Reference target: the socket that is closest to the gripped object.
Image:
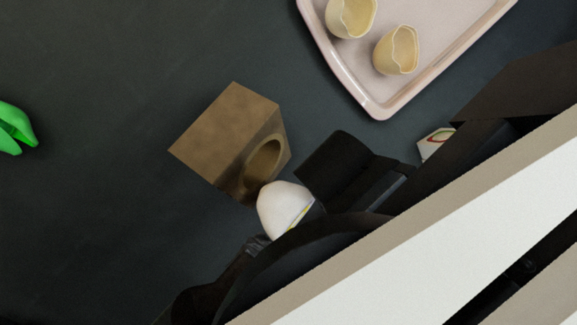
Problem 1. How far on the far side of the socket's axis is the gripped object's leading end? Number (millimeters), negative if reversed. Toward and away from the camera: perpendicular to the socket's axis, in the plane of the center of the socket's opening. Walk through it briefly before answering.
Leading end at (262, 187), socket at (263, 164)
Gap along the axis ≈ 9.3 mm
Pushed straight in, it lands at (251, 180)
Its miss has a component of 0.3 px closer to the camera
Scale that way ≈ 0.59 px/mm
Offset = 0.3 / 0.59 = 0.5 mm
Final answer: -0.5
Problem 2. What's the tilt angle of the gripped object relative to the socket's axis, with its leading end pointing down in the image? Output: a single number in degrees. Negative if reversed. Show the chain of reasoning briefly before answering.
Leading end at (262, 187)
30 mm back along its center line: (295, 218)
If it were straight, that would be at (298, 213)
The difference has a component of 5.9 px down in the image
At about 1.6 px/mm, that's 5.9 / 1.6 = 3.7 mm
Its tail end leans asin(3.7 / 30) = 7° that way, so its leading end points up in the image
Final answer: -7
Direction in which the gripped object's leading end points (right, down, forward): [-0.74, -0.61, 0.28]
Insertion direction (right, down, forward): [-0.81, -0.50, 0.32]
